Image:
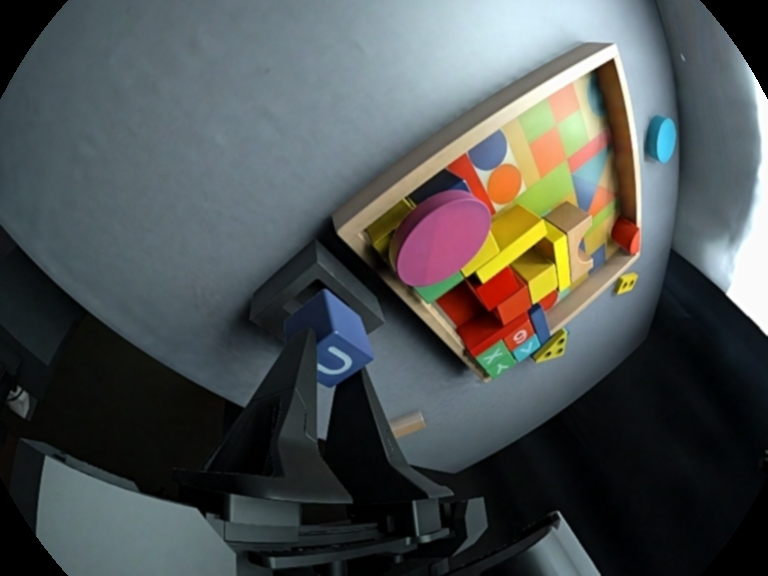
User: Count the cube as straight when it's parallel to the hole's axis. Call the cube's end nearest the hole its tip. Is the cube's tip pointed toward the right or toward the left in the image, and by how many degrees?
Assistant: Toward the left, 3°
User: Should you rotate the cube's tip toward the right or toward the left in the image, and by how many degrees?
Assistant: Toward the right, 3°
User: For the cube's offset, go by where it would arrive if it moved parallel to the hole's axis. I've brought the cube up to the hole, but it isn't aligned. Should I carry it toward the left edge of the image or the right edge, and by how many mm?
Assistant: The left edge, 3 mm
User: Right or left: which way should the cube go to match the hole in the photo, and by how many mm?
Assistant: Left, 3 mm
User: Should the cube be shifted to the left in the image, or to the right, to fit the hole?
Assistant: It should be shifted to the left.
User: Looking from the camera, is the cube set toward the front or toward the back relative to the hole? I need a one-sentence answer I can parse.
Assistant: It is set toward the front.
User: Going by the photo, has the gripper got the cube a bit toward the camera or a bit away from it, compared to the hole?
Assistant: A bit toward the camera, 13 mm.
